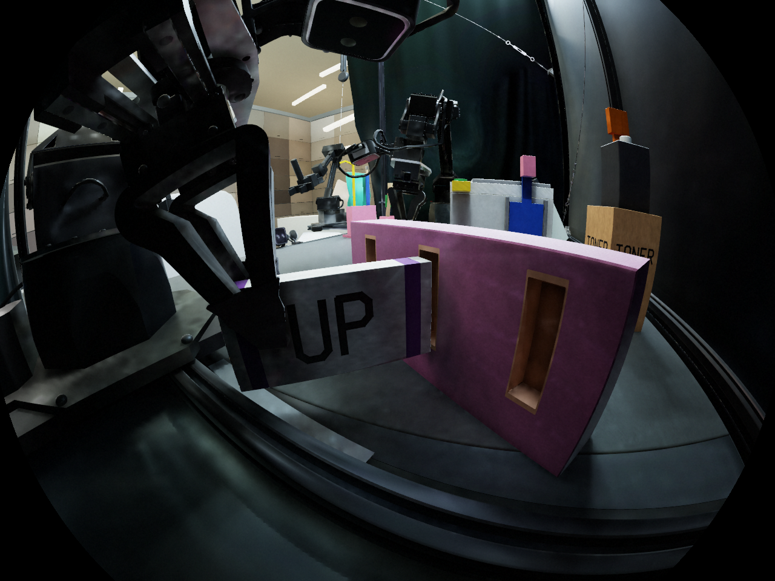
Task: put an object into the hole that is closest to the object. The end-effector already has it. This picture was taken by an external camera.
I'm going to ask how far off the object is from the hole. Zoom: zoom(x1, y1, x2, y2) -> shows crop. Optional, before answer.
zoom(160, 160, 470, 470)
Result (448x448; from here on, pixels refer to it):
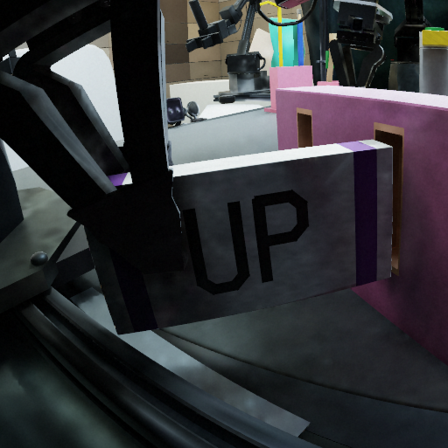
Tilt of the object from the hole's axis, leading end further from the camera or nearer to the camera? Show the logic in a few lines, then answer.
If it were straight, the object would be seen about 55° from end-on
It's seen about 63° from end-on
Its tail end leans 63 - 55 = 8° further from the camera, so its leading end points nearer to the camera
So: Nearer
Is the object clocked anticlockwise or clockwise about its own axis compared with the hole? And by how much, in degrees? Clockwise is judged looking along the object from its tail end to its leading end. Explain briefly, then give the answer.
Across its leading end, its midline runs from [382, 269] to [382, 142]
Matched to the hole, that would run from [382, 269] to [382, 142]
So it's rolled about 0°
So: 0 deg
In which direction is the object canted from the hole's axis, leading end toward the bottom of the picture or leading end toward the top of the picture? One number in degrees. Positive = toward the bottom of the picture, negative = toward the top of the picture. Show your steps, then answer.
Leading end at [382, 209]
50 mm back along its center line: [240, 236]
If it were straight, that would be at [246, 243]
The difference has a component of 7.9 px toward the top of the picture
At about 3.28 px/mm, that's 7.9 / 3.28 = 2.4 mm
Its tail end leans asin(2.4 / 50) = 3° that way, so its leading end points toward the bottom of the picture
So: 3
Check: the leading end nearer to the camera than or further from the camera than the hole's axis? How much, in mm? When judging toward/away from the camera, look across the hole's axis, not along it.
Further, 0.7 mm
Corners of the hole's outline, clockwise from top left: [375, 129], [402, 135], [397, 269], [373, 254]
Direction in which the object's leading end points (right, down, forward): [0.93, -0.15, 0.33]
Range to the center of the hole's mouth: 14.0 cm
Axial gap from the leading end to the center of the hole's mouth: 2.3 mm
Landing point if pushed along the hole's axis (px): [388, 208]
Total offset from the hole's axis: 2.8 mm
